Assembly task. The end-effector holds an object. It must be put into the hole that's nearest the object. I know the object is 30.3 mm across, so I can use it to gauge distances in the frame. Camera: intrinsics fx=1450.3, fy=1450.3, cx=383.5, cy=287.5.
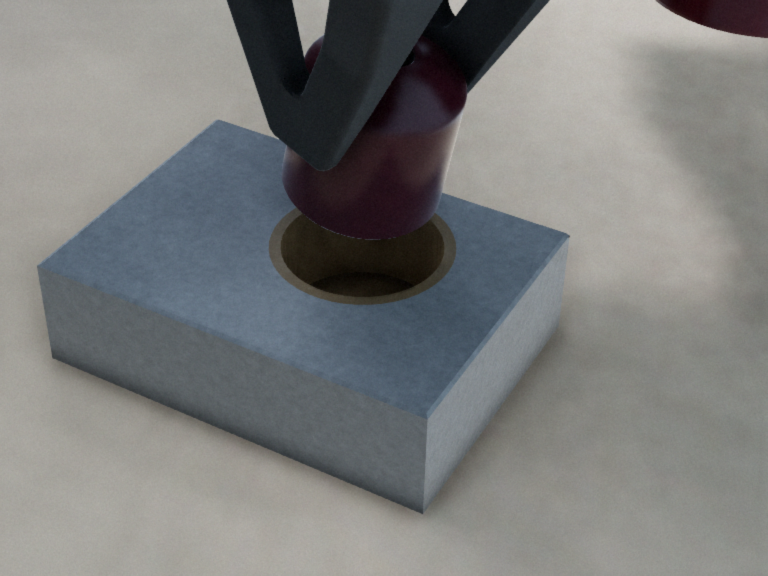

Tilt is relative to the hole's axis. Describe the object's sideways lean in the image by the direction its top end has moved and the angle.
Right, 9°
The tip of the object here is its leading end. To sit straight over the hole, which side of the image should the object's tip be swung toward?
Right
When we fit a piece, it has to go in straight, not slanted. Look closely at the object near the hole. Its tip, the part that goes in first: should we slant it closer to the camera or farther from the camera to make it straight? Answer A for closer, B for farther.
A
